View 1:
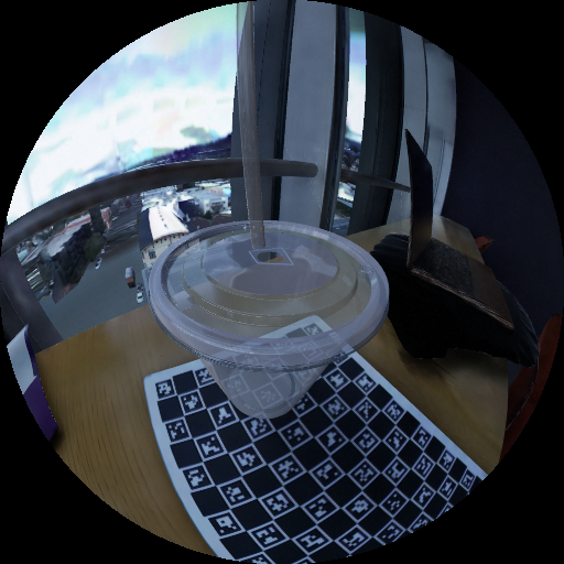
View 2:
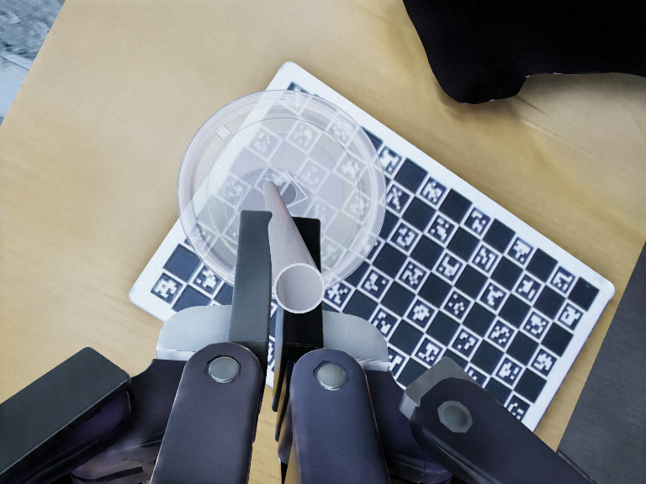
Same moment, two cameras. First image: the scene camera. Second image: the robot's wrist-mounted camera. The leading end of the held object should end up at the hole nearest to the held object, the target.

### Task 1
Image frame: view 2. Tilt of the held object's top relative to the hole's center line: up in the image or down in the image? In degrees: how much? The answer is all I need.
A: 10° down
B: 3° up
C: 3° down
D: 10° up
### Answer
A
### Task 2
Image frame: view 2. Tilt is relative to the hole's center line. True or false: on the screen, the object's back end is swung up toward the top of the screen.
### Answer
False
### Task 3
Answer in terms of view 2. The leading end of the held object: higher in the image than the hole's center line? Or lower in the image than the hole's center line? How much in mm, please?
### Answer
higher, 2 mm
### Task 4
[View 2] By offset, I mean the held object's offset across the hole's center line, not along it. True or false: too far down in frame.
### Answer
False
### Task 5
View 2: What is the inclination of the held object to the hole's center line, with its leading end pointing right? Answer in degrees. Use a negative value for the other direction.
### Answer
1
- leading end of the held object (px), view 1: [258, 246]
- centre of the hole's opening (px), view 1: [273, 255]
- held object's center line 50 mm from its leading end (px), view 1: [248, 126]
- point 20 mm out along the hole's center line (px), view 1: [276, 208]
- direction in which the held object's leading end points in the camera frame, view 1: [0.02, 0.73, 0.68]
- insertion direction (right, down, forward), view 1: [-0.06, 0.83, 0.56]
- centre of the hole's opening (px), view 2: [287, 191]
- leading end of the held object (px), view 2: [269, 186]
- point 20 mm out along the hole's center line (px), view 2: [289, 186]
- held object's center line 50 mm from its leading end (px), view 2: [271, 194]
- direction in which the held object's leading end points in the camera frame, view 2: [-0.11, -0.16, 0.98]
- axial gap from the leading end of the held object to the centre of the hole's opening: 2 mm
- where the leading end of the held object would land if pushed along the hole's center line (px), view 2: [269, 187]
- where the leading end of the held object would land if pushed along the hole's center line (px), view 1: [258, 249]
